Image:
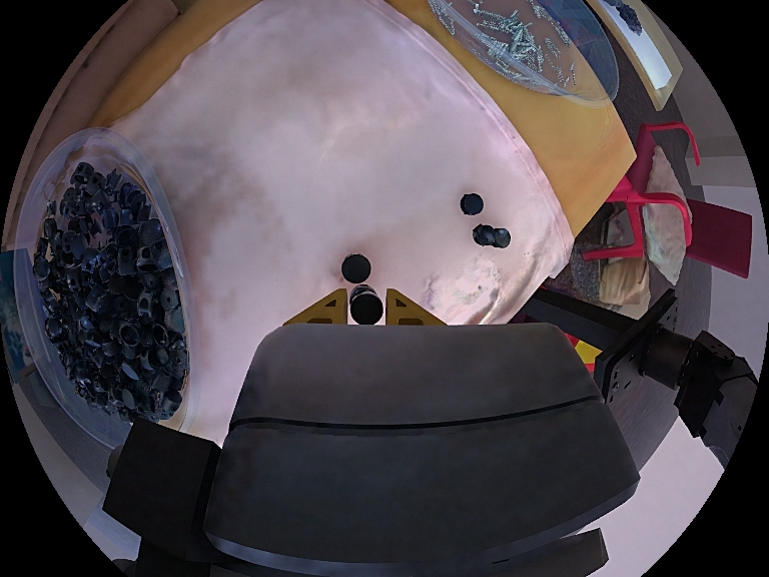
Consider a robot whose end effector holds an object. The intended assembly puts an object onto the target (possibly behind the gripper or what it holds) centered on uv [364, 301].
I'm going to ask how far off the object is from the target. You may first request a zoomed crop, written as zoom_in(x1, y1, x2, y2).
zoom_in(300, 240, 410, 350)
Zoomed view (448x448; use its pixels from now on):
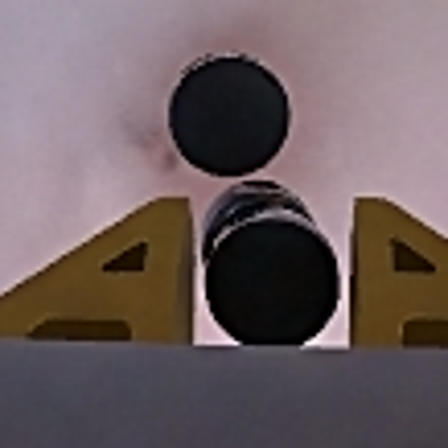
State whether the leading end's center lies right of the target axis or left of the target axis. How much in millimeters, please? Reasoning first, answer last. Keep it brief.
Leading end at (271,270), target at (262,251)
Gap along the axis ≈ 8.6 mm
Pushed straight on, it lands at (264,253)
Its miss has a component of 1.9 px right
Scale that way ≈ 7.4 px/mm
Offset = 1.9 / 7.4 = 0.3 mm
Final answer: 0.3 mm right
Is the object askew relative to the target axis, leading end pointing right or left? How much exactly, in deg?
3° right
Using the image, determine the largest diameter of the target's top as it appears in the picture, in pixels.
120
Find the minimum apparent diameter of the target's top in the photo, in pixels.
115
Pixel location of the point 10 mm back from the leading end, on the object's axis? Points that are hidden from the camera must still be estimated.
(272,286)
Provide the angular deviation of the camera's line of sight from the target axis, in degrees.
15
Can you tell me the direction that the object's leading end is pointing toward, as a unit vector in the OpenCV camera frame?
[-0.08, -0.13, 0.99]
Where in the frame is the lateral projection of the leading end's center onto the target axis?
(268,268)
